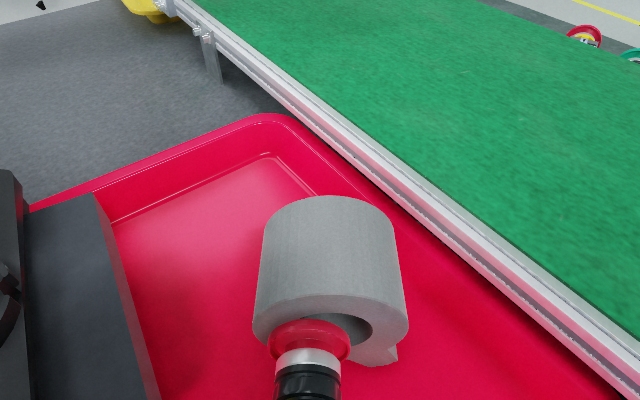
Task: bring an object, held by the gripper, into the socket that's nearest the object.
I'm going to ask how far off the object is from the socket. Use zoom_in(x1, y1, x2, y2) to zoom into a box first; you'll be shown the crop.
zoom_in(200, 160, 440, 400)
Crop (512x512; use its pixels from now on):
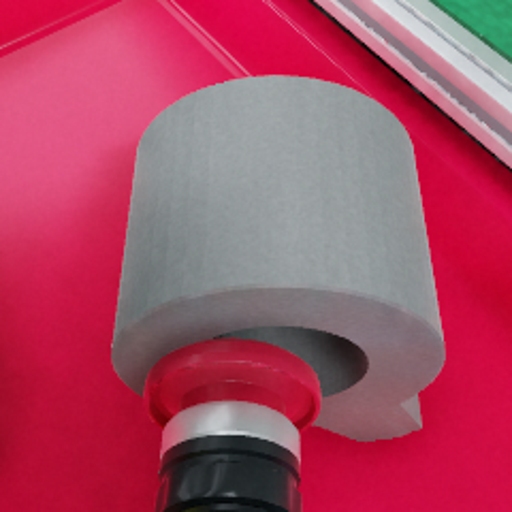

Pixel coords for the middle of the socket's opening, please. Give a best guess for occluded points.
[277, 367]

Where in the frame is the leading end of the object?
[233, 374]

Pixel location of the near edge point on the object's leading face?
[232, 331]

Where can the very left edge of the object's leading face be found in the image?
[155, 373]

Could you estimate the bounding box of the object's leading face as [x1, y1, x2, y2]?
[155, 331, 311, 412]

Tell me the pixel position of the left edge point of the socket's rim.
[186, 367]

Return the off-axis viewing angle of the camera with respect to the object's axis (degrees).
61

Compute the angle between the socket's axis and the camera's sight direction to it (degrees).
67

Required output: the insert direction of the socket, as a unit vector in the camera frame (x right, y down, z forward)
[0.00, -0.74, 0.68]

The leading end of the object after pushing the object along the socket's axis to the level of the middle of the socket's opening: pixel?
[233, 370]

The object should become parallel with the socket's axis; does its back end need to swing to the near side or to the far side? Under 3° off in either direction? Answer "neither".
far side

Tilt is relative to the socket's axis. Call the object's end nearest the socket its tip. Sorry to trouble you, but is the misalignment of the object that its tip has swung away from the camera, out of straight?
Yes

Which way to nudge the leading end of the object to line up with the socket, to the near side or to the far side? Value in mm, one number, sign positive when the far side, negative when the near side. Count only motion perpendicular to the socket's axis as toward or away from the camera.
-2

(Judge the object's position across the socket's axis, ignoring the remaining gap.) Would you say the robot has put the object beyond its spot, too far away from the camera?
Yes

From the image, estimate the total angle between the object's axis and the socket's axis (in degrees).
6
